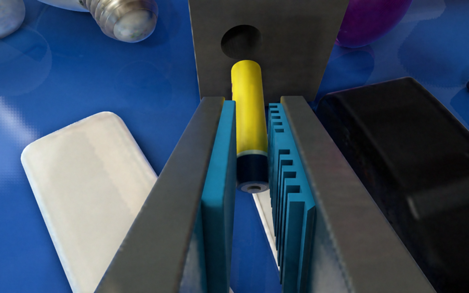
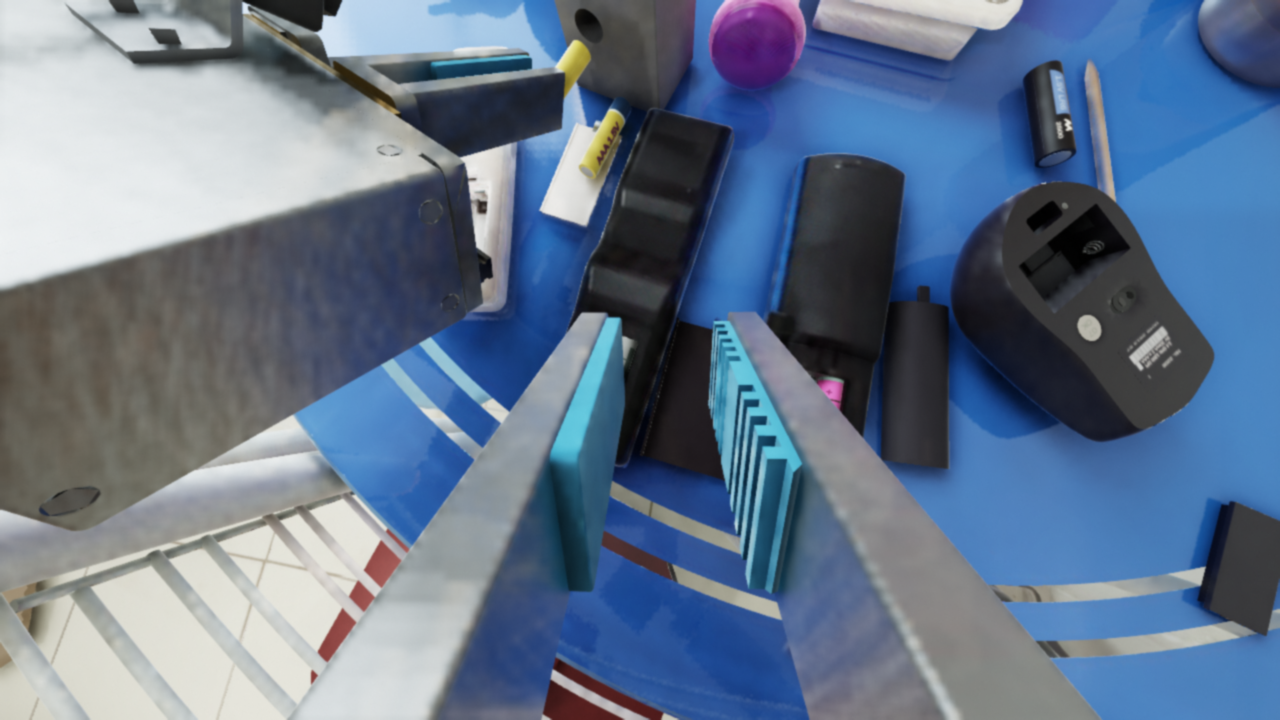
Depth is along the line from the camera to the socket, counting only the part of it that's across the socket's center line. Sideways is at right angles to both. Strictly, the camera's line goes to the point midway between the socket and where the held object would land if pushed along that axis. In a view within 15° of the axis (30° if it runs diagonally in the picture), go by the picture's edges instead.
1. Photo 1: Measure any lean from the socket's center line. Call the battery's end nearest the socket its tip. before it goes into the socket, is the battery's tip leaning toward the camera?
yes
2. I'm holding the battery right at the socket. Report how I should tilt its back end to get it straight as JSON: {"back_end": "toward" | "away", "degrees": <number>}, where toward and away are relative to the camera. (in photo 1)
{"back_end": "toward", "degrees": 3}
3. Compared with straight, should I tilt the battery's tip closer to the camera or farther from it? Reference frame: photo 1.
Farther from the camera.
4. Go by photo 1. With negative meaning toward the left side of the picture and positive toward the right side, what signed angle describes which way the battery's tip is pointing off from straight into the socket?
+7°
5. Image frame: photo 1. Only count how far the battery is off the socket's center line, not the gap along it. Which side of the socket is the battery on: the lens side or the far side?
the far side
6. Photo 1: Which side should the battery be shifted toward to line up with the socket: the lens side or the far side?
the lens side
